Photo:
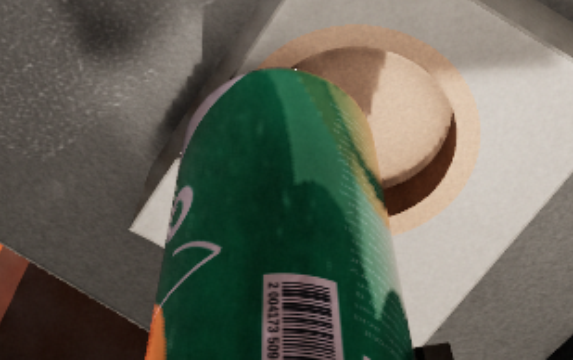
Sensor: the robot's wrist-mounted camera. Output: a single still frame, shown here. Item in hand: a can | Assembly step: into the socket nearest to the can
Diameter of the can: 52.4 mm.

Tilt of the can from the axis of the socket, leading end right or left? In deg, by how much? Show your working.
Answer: Leading end at x=278, y=140
50 mm back along its center line: x=279, y=248
If it were straight, that would be at x=263, y=251
The difference has a component of 15.2 px right
At about 4.3 px/mm, that's 15.2 / 4.3 = 3.5 mm
Its back end leans asin(3.5 / 50) = 4° that way, so its leading end points left
=> Left, 4°
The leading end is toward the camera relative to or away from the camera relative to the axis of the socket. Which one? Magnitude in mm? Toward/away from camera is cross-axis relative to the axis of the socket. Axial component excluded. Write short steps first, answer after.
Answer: Leading end at x=278, y=140, socket at x=356, y=137
Gap along the axis ≈ 2.8 mm
Pushed straight in, it lands at x=279, y=135
Its miss has a component of 3.5 px away from the camera
Scale that way ≈ 3.09 px/mm
Offset = 3.5 / 3.09 = 1.1 mm
=> Away, 1.1 mm
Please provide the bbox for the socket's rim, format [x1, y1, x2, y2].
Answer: [256, 46, 456, 221]
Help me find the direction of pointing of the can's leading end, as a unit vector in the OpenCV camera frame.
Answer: [-0.03, -0.35, 0.93]
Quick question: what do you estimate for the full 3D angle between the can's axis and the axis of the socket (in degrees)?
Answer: 4°
